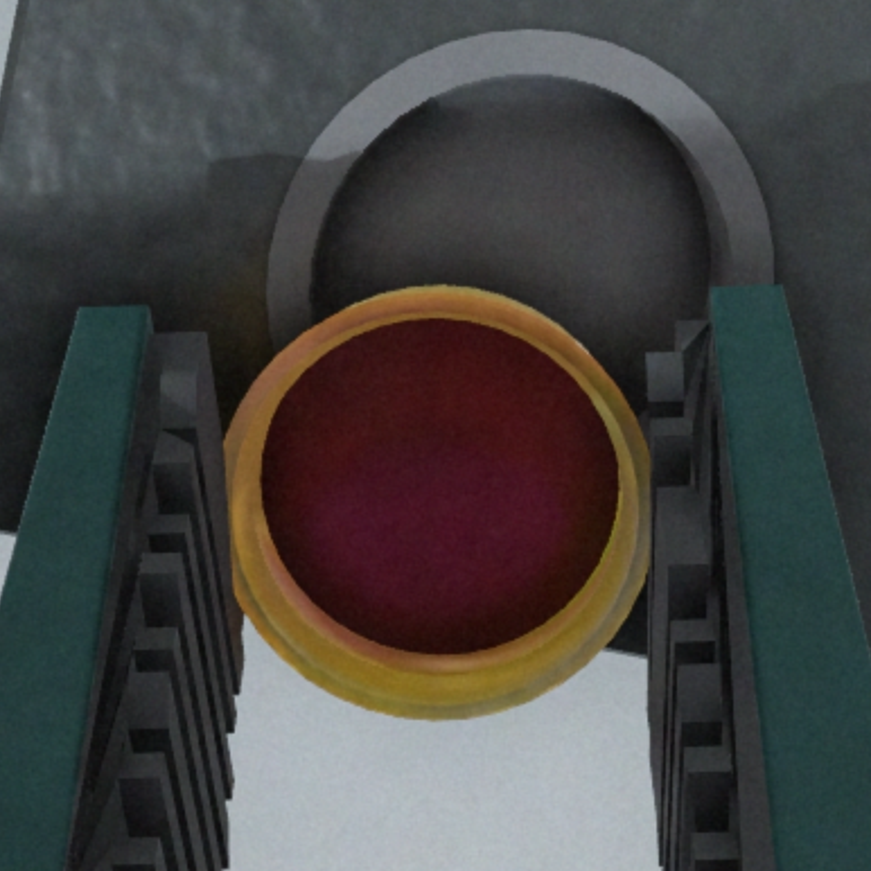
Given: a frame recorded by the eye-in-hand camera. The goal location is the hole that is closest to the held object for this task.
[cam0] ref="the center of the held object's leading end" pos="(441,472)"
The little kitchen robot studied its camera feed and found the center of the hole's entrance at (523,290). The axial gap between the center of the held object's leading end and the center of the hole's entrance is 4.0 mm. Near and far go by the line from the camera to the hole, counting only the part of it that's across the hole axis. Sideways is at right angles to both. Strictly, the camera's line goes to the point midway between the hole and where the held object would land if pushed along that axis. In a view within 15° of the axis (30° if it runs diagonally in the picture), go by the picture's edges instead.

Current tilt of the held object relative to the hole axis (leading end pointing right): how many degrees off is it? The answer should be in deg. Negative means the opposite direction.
+7
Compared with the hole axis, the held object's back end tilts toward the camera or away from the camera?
Toward
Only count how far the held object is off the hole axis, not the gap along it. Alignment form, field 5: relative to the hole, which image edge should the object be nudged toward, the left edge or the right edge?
Right edge
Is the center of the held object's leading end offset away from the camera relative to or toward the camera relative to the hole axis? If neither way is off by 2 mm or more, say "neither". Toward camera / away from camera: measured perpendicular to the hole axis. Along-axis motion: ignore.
Away
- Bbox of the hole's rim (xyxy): [310, 74, 731, 494]
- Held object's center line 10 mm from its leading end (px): (434,512)
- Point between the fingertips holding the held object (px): (439,458)
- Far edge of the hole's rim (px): (624,464)
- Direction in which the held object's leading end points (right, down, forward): [0.04, -0.25, 0.97]
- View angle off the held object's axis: 14°
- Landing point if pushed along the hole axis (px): (433,455)
